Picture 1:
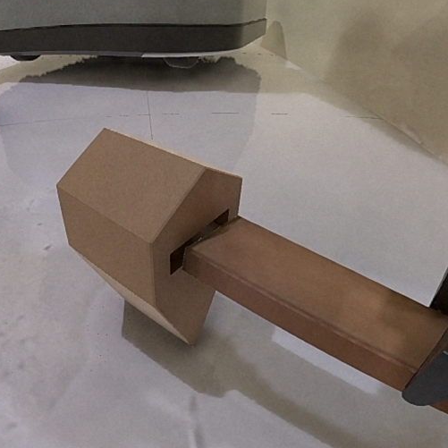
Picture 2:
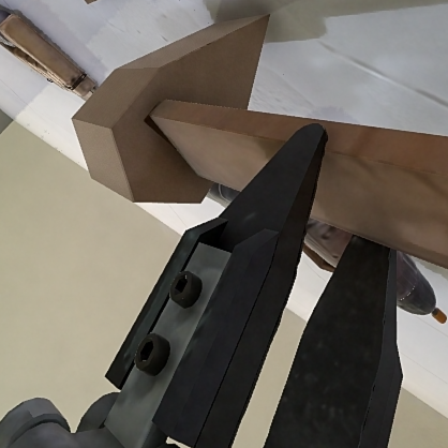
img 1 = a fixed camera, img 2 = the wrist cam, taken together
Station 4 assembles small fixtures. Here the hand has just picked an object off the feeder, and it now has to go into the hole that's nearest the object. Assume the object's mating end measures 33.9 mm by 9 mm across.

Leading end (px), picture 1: (210, 239)
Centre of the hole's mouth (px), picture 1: (201, 239)
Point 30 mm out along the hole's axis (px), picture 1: (273, 276)
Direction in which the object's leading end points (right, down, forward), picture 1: [-0.79, -0.38, 0.49]
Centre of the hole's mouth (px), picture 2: (181, 137)
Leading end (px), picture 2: (180, 137)
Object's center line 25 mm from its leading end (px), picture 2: (215, 146)
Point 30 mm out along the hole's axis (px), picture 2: (221, 146)
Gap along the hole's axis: 2.8 mm
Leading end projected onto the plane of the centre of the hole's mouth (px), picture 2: (177, 136)
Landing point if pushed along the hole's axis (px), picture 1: (204, 236)
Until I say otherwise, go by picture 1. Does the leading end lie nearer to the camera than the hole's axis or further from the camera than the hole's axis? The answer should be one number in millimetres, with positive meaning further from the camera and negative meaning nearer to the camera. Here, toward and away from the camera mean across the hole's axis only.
0.4
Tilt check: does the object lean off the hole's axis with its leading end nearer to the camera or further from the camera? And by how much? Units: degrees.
1.1° further
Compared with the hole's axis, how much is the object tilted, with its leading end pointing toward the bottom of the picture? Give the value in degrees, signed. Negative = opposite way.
-0.9
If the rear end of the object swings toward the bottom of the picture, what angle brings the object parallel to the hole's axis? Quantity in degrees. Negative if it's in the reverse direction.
-0.9
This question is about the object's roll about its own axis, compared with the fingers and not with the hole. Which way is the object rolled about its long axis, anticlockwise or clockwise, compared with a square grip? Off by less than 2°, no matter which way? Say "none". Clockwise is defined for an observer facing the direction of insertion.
Clockwise
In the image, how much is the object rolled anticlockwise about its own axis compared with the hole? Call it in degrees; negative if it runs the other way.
-9.0
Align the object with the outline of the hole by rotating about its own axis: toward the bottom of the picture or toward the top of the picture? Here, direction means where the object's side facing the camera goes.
Down
